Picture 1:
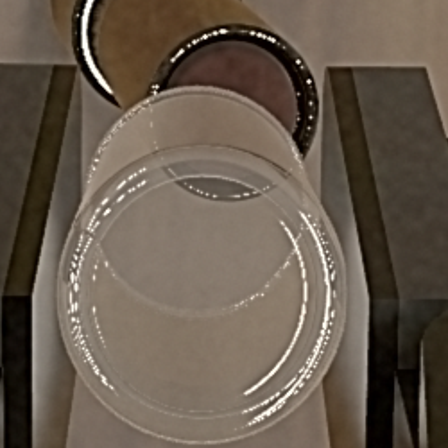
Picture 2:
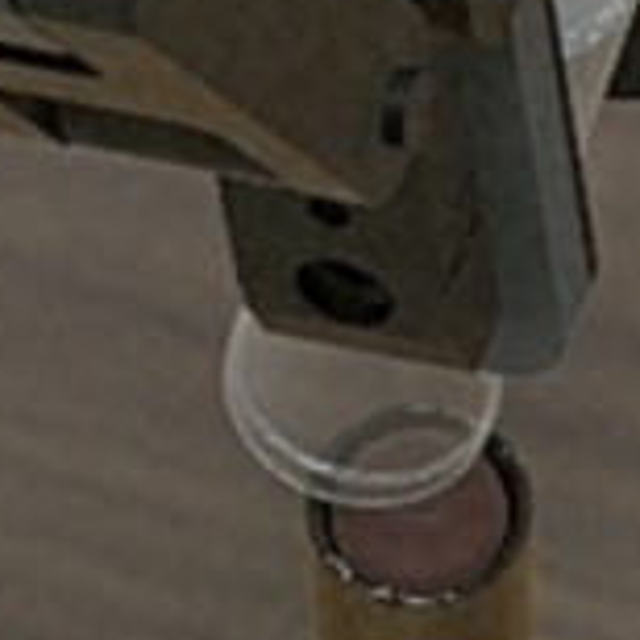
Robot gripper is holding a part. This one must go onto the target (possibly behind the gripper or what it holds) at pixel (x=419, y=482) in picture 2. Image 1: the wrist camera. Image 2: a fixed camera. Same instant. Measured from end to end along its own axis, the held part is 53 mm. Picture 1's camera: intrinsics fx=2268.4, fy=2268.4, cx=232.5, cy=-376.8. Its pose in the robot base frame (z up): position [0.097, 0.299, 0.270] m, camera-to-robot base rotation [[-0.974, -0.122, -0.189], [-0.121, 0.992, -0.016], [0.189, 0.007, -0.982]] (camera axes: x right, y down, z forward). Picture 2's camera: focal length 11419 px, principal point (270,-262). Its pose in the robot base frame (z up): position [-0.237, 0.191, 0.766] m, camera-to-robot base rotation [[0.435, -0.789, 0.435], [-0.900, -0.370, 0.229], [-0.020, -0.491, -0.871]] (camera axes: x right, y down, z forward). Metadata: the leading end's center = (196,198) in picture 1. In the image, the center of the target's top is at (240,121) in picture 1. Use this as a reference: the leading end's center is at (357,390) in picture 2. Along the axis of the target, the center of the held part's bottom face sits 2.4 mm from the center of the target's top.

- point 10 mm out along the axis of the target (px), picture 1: (264,150)
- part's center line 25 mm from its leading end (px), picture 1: (199,236)
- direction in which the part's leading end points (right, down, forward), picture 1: [-0.02, 0.14, 0.99]
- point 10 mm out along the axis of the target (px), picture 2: (417,416)
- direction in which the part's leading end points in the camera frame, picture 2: [-0.18, 0.58, 0.80]
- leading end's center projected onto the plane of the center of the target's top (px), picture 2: (358,406)
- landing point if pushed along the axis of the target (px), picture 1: (191,191)
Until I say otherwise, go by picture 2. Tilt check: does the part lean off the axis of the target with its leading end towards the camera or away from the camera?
towards
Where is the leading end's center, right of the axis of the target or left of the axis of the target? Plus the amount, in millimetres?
3.9 mm left
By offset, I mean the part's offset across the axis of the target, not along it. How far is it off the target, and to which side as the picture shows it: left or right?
3.9 mm to the left
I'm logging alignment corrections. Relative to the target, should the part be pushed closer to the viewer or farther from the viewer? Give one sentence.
It should be pushed closer to the viewer.
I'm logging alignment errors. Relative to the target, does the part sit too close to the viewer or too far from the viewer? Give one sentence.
It sits too far from the viewer.
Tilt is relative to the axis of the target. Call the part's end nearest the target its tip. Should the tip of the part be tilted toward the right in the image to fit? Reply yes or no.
yes
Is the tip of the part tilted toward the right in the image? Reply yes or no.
no
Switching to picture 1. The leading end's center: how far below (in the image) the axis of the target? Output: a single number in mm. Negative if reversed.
5.6
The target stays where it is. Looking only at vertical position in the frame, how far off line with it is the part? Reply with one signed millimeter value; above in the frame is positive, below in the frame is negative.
-5.6 mm
